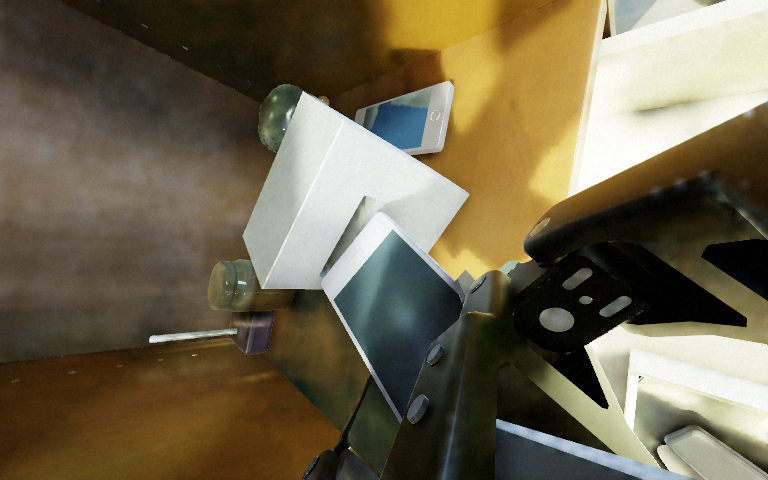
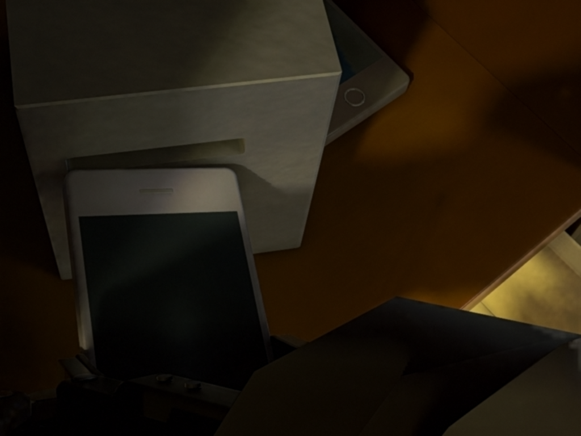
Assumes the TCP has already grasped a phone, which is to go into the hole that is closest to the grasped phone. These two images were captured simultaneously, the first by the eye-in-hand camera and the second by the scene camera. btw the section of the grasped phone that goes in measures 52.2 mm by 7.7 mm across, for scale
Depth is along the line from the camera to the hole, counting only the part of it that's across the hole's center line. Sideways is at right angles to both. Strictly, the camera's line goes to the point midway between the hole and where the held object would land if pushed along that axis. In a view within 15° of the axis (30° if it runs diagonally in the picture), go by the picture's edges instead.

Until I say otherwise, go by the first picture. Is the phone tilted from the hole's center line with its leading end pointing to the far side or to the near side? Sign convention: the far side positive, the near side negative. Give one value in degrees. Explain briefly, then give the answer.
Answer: Leading end at (352, 247)
50 mm back along its center line: (406, 316)
If it were straight, that would be at (405, 317)
The difference has a component of 0.3 px to the near side
At about 0.93 px/mm, that's 0.3 / 0.93 = 0.3 mm
Its rear end leans asin(0.3 / 50) = 0° that way
Answer: 0
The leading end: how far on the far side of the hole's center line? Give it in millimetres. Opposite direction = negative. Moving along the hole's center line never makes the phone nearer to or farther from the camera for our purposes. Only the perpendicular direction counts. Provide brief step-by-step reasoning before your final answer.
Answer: The first picture: leading end at (352, 247), hole at (346, 239)
The second picture: leading end at (150, 173), hole at (157, 156)
Let g be the gap along the axis, d the offset away from the first picture's camera, and s the offset to the right in the first picture
s ≈ -0.2 mm
In the first picture it looks 5.6 mm out along the axis: 0.73 g + 0.68 d = 5.6
In the second picture it looks -2.8 mm across the axis (right is positive): -0.58 d + 0.82 s = -2.8
Solving: g = 3.4 mm, d = 4.5 mm
Answer: 4.5
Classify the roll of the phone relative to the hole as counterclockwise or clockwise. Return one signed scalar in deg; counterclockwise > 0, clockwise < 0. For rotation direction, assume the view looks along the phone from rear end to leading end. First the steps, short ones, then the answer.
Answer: Across its leading end, its midline runs from (324, 281) to (382, 212)
Matched to the hole, that would run from (332, 282) to (375, 208)
So it's rolled about 13° clockwise
Answer: -13
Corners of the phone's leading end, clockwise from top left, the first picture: (378, 209), (386, 215), (329, 282), (319, 280)
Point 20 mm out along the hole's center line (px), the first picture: (364, 262)
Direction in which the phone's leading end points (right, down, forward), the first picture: [-0.53, -0.57, 0.62]
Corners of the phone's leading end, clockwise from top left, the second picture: (67, 166), (233, 166), (227, 179), (64, 180)
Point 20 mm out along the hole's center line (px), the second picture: (166, 214)
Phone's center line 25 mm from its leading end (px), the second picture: (162, 246)
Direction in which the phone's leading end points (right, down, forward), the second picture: [-0.21, -0.87, 0.45]
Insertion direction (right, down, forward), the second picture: [-0.20, -0.87, 0.45]
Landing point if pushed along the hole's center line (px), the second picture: (149, 163)
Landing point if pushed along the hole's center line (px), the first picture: (349, 244)
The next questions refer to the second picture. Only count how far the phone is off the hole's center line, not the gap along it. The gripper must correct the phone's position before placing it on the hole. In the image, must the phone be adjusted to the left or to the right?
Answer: To the right
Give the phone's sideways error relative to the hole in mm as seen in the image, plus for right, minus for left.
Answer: -2.7 mm
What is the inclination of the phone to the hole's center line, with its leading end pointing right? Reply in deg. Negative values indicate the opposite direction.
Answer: -1
